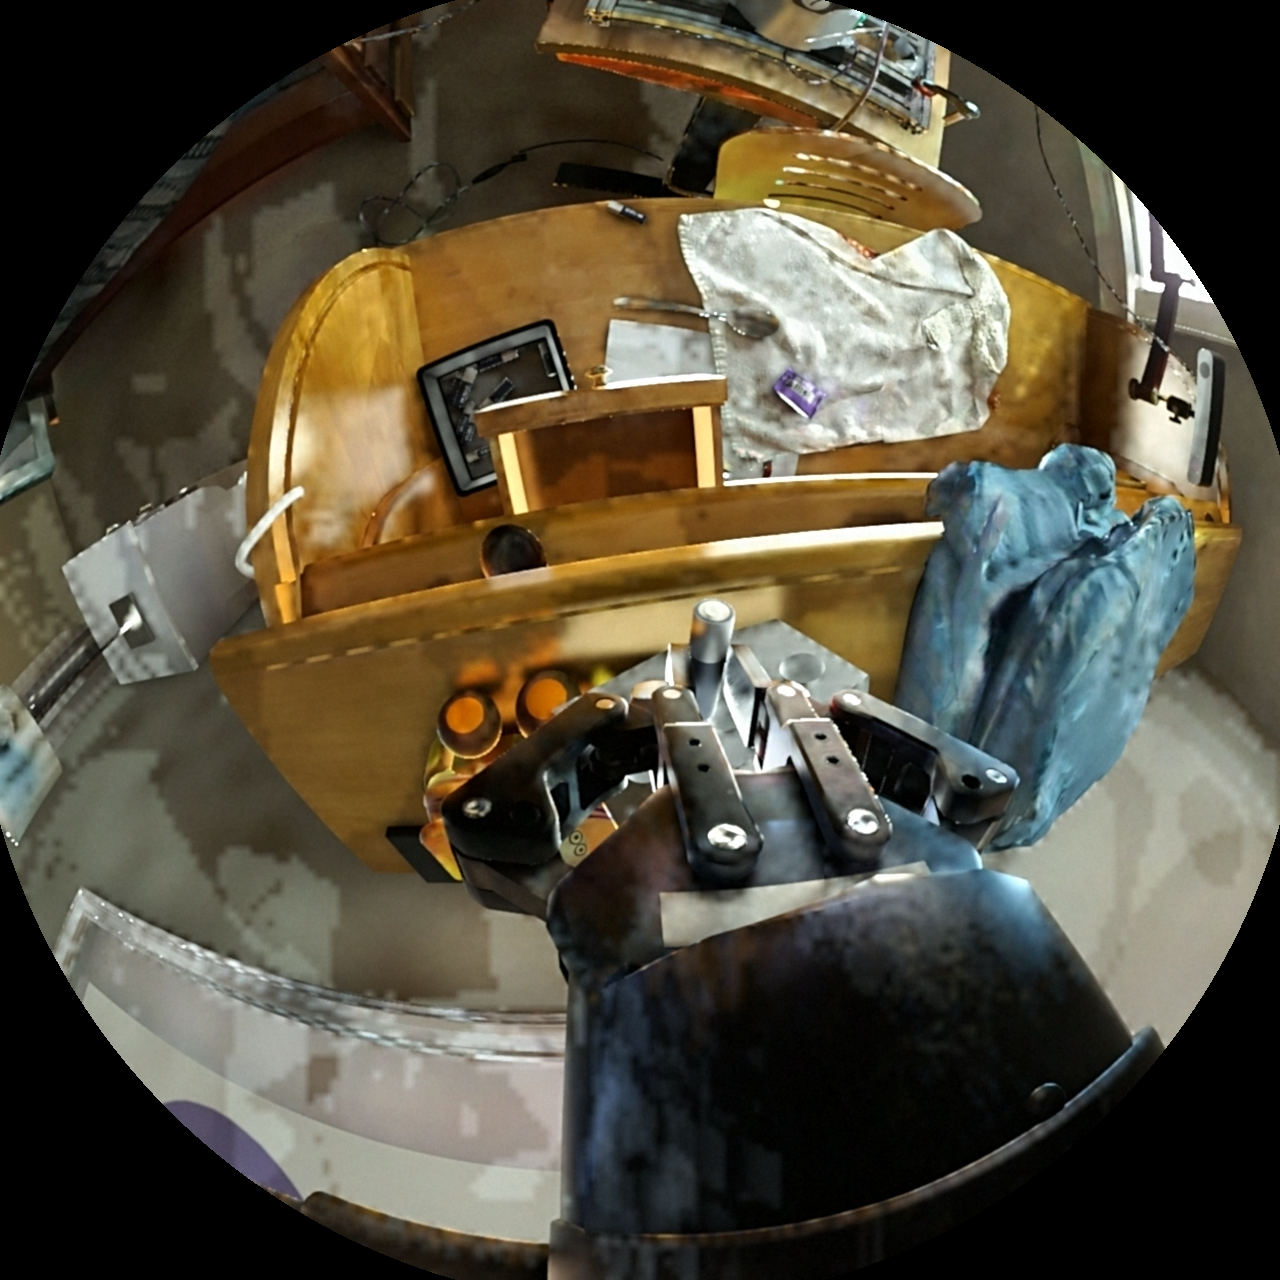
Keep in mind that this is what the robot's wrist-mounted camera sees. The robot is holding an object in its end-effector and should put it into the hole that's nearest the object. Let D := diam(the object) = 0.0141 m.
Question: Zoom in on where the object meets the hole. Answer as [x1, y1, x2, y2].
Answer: [590, 580, 800, 790]
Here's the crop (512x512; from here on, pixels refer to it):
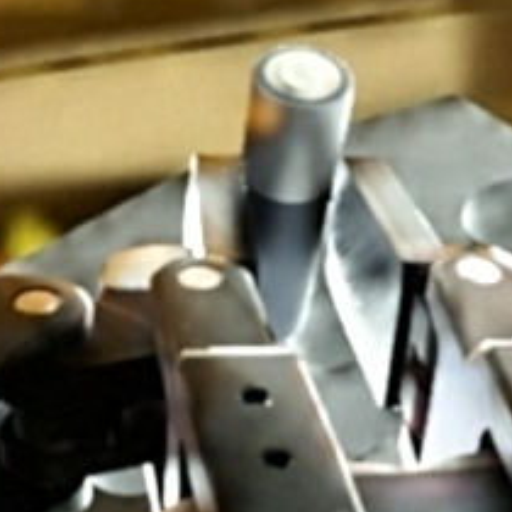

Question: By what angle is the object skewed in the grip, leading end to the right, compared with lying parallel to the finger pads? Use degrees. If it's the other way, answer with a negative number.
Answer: -1

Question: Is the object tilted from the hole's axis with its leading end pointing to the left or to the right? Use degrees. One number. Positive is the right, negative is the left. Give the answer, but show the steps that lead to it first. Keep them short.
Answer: Leading end at (263, 313)
50 mm back along its center line: (302, 71)
If it were straight, that would be at (200, 60)
The difference has a component of 97.6 px to the right
At about 7.28 px/mm, that's 97.6 / 7.28 = 13.4 mm
Its rear end leans asin(13.4 / 50) = 16° that way, so its leading end points to the left
=> -16

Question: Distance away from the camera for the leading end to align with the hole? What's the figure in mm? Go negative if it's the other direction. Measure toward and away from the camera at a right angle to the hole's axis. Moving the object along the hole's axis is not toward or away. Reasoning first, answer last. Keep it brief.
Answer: Leading end at (263, 313), hole at (344, 323)
Gap along the axis ≈ 4.0 mm
Pushed straight in, it lands at (267, 330)
Its miss has a component of 9.8 px further from the camera
Scale that way ≈ 4.23 px/mm
Offset = 9.8 / 4.23 = 2.3 mm
=> -2.3

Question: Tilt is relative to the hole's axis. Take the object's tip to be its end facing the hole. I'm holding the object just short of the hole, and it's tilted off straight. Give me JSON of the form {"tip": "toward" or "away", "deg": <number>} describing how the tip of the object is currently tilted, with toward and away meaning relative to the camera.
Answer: {"tip": "away", "deg": 6}

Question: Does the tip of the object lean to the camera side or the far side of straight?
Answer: It leans to the far side, by 6°.

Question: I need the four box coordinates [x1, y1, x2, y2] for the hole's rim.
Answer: [285, 281, 403, 368]

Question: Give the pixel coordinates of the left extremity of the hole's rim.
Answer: (285, 336)

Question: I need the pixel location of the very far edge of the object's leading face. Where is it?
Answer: (258, 282)

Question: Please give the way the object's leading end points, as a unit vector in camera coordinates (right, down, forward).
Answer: [-0.02, 0.76, 0.65]

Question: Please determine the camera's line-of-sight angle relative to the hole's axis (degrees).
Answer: 45°

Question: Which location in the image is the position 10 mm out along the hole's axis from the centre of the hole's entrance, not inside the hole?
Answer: (336, 280)
